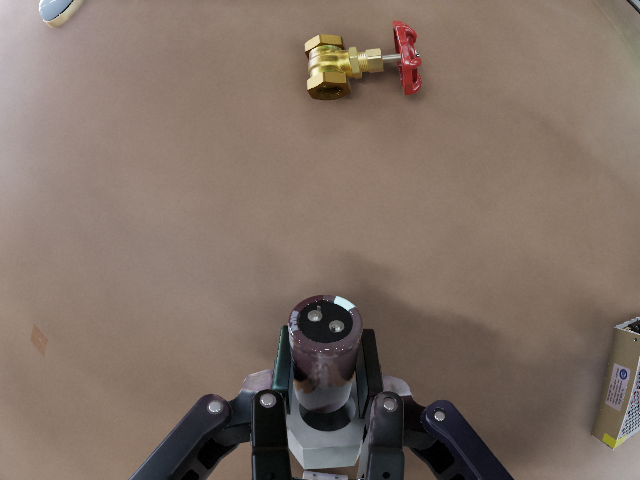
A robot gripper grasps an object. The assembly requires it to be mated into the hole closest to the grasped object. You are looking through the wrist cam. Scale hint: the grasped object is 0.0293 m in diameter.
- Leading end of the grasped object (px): x=322, y=389
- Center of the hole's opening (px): x=327, y=407
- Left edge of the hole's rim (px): x=299, y=406
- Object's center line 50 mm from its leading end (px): x=325, y=336
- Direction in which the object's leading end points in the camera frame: [-0.01, 0.81, 0.59]
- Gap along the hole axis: 0.97 cm
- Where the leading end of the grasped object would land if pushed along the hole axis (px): x=322, y=399
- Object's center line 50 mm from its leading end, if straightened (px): x=324, y=323
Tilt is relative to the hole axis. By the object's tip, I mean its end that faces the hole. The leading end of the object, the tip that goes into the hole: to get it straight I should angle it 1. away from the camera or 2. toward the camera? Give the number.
2
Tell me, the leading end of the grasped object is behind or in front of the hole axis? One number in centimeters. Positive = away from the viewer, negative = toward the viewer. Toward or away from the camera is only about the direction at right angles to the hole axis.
0.57
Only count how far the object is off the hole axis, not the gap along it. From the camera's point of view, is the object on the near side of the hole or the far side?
The far side.
